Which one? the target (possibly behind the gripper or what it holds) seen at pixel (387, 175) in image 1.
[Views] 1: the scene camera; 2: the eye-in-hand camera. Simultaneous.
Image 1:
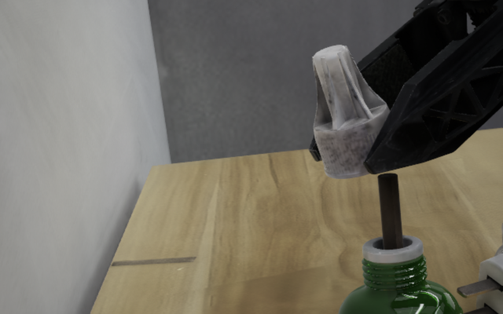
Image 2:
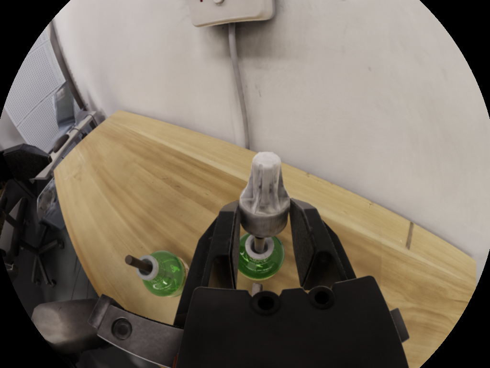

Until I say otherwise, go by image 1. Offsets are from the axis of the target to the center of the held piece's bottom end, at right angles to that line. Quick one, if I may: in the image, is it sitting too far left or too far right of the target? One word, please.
left
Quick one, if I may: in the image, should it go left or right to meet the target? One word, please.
right
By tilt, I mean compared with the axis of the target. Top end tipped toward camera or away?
toward
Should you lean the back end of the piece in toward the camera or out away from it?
away
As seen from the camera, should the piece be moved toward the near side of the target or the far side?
far
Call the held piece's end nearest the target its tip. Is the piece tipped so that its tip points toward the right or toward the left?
Its tip points toward the right.
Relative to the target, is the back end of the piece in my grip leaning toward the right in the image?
No
